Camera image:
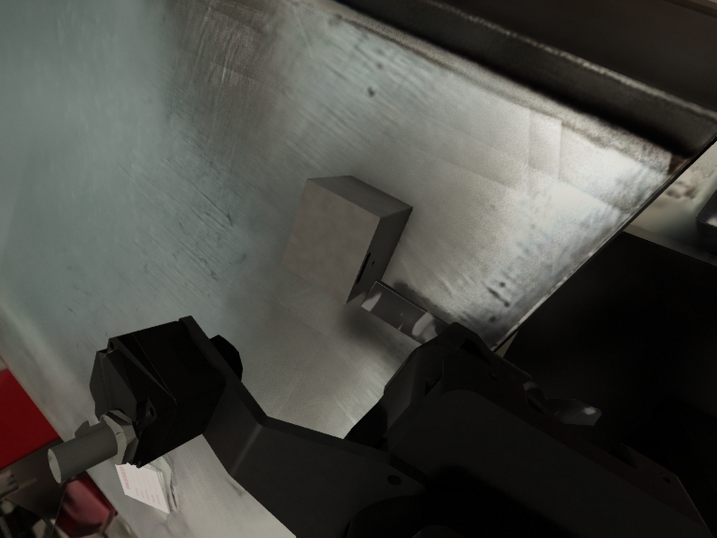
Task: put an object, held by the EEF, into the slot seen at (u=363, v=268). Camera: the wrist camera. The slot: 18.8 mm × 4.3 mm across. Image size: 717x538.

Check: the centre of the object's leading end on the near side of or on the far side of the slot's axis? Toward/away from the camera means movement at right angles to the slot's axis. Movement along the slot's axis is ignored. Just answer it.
Far side
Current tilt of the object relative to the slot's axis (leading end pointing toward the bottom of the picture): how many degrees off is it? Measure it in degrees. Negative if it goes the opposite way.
-1
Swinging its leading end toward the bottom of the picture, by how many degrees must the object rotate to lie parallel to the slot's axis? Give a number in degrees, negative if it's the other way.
1
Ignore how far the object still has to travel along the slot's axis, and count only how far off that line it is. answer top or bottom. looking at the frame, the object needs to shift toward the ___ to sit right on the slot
top
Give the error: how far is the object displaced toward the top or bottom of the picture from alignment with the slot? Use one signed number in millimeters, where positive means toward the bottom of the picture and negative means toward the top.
+9 mm
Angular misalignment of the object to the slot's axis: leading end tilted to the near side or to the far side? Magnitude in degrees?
Near side, 15 deg
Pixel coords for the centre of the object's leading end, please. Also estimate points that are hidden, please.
(368, 292)
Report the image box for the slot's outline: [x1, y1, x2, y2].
[355, 252, 371, 284]
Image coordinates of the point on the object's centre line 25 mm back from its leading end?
(409, 318)
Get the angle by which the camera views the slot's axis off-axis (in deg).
73 deg
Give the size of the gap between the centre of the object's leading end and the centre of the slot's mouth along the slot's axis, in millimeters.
8 mm
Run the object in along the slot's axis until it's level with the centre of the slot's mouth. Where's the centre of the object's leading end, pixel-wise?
(356, 284)
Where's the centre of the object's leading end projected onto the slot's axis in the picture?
(375, 276)
